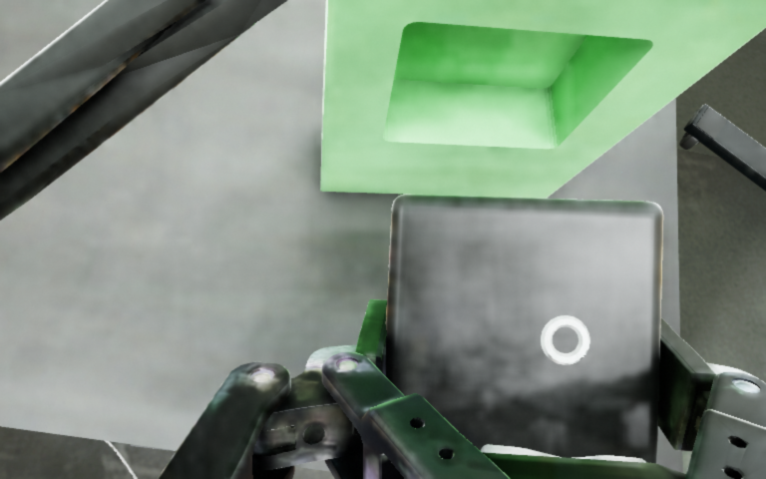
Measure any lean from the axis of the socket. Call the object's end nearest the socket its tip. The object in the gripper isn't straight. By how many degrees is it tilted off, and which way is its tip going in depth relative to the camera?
11°, tip toward the camera
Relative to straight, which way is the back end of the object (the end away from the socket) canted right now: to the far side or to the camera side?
Far side
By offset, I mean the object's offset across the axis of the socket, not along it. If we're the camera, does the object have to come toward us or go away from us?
toward us
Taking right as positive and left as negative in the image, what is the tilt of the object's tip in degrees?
6°
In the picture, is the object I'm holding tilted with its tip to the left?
No
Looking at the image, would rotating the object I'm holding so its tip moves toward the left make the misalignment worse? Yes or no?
No
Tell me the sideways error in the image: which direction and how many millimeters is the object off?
Right, 1.1 mm
